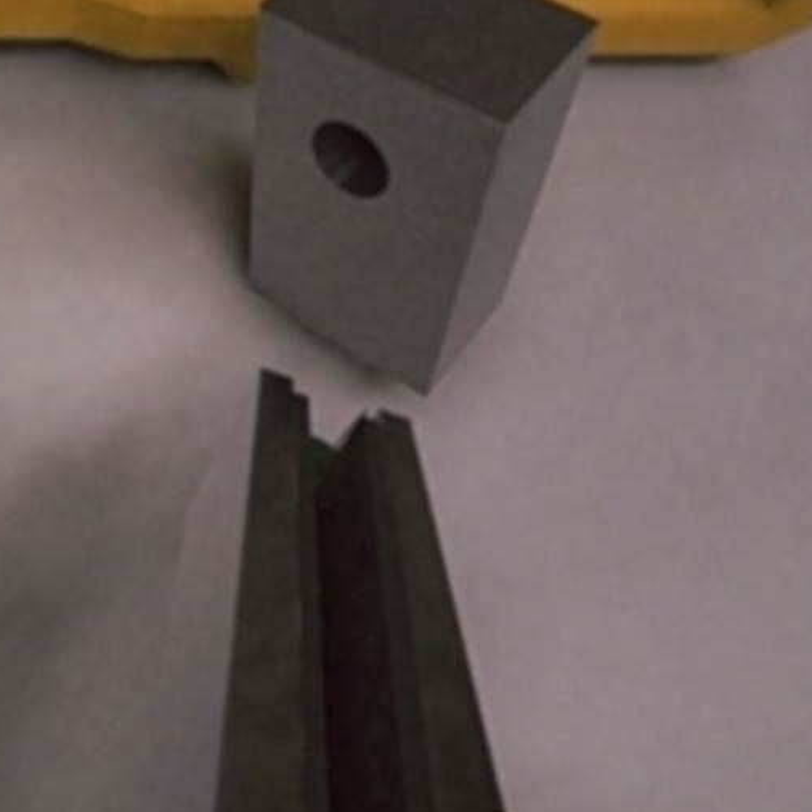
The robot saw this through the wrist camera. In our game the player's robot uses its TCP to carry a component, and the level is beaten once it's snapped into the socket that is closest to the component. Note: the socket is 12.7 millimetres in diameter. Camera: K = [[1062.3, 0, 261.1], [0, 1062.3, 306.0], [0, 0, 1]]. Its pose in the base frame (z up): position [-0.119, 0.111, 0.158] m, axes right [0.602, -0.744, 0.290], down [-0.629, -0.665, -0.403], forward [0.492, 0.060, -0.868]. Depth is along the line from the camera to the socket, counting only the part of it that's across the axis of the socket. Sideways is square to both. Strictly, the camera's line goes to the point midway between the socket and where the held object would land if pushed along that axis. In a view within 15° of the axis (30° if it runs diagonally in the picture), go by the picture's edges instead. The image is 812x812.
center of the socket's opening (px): [350, 160]
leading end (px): [368, 408]
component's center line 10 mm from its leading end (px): [324, 462]
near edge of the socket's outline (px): [368, 134]
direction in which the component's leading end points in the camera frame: [0.61, -0.63, 0.48]
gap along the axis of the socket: 22 mm
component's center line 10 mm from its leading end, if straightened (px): [324, 462]
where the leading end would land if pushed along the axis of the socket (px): [456, 300]

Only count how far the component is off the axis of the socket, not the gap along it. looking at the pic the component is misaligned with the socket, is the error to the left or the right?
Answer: to the right

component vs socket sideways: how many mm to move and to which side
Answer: 24 mm, left

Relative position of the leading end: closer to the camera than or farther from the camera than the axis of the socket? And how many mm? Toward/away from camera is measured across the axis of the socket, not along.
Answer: farther, 8 mm

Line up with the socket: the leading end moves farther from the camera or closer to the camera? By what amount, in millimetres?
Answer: closer, 8 mm

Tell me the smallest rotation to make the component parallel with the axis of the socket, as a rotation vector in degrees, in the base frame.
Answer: [0, 1, 0]

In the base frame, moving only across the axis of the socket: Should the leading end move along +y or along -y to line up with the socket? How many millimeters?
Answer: +y, 24 mm

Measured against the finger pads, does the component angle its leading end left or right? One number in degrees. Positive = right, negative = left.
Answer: 26

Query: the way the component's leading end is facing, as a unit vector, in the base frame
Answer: [1.00, -0.01, 0.01]
